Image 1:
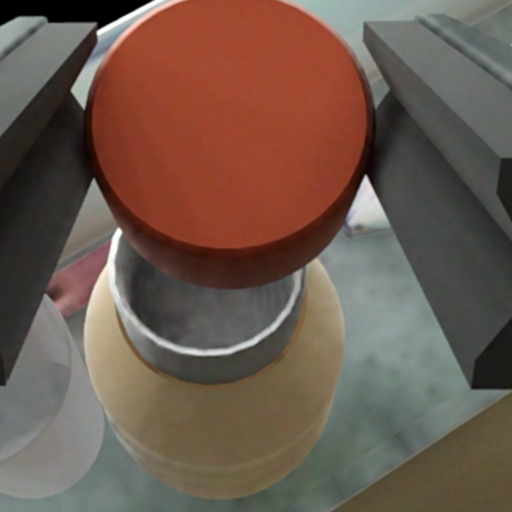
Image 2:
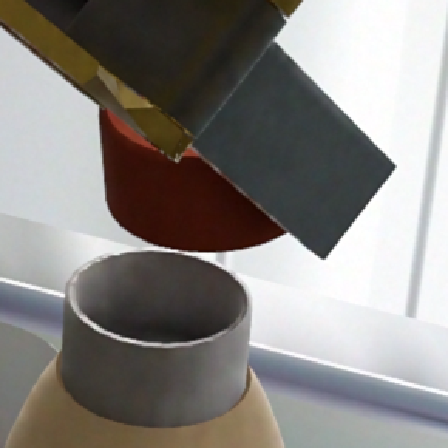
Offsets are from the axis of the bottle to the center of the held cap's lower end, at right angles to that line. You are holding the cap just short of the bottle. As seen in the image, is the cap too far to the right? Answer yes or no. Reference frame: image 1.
Yes
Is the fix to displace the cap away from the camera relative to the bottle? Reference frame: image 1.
No
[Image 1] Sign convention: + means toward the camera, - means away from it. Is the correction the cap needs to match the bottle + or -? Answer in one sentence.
The correction is +.
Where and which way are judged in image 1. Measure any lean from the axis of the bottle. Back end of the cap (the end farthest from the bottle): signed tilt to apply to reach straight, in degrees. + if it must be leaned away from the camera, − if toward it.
8°
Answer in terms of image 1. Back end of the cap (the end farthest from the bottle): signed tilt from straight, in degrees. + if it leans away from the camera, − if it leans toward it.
-8°
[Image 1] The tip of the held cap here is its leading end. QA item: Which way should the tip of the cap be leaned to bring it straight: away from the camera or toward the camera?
The tip should be leaned 8° toward the camera.
